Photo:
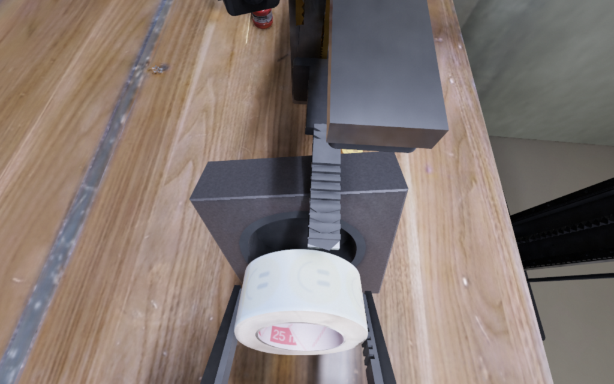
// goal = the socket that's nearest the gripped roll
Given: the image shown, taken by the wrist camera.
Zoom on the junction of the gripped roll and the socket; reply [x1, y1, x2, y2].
[200, 184, 400, 384]
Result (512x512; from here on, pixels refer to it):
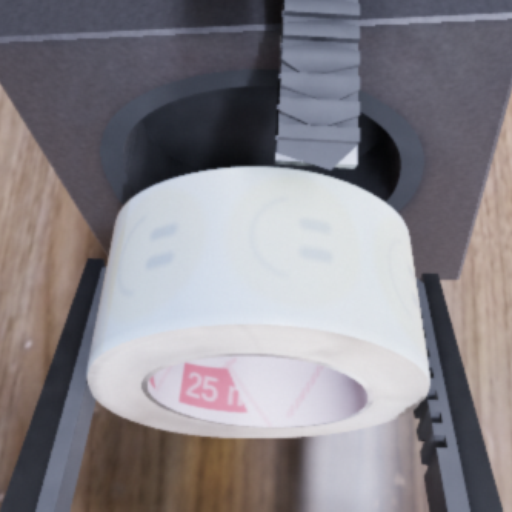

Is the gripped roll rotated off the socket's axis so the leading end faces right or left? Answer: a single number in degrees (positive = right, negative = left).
-0.2

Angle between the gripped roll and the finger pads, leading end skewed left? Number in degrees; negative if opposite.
0.2

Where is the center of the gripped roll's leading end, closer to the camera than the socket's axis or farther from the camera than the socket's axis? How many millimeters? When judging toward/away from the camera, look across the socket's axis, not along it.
farther, 3.1 mm

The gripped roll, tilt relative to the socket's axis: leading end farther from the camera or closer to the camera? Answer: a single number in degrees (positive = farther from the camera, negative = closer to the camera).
0.5

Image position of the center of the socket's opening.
[259, 175]

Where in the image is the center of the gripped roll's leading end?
[259, 245]

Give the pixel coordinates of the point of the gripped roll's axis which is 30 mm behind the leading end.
[253, 394]

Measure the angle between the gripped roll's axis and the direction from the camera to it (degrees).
64.2°

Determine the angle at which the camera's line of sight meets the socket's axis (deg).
58.7°

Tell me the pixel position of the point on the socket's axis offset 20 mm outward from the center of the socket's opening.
[255, 255]

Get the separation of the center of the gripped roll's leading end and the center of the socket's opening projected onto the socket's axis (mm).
16.3 mm

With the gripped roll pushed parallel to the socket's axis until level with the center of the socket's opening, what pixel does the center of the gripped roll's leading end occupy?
[262, 182]

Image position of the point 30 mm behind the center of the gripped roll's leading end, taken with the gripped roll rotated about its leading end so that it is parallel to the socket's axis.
[253, 394]
